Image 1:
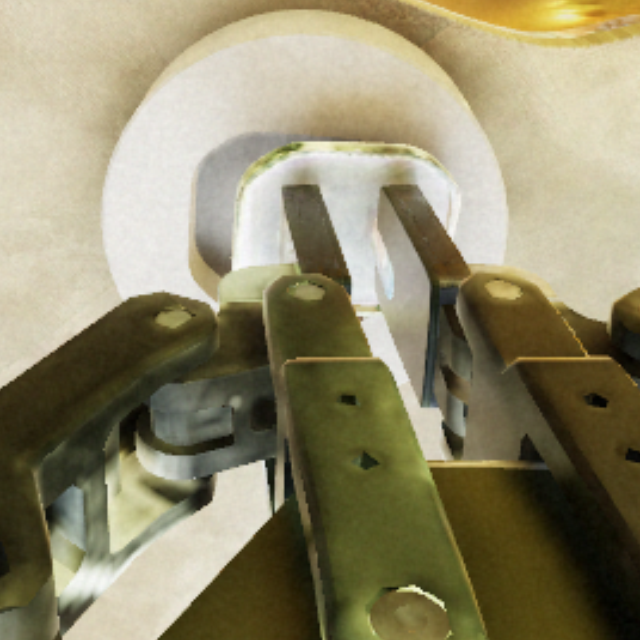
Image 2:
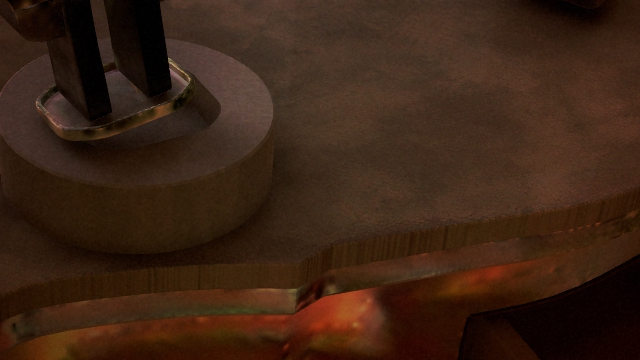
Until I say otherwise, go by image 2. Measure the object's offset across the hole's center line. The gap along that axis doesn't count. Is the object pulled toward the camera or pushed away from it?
pulled
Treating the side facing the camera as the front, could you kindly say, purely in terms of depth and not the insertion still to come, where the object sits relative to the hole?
In front of it
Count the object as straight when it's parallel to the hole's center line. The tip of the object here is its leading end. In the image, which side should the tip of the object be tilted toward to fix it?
Left
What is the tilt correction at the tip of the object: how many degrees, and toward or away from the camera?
6° away from the camera
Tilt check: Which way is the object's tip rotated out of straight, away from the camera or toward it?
The tip is rotated 6° toward the camera.
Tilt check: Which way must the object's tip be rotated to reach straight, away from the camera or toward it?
The tip must be rotated 6° away from the camera.
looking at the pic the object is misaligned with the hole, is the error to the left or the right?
to the left
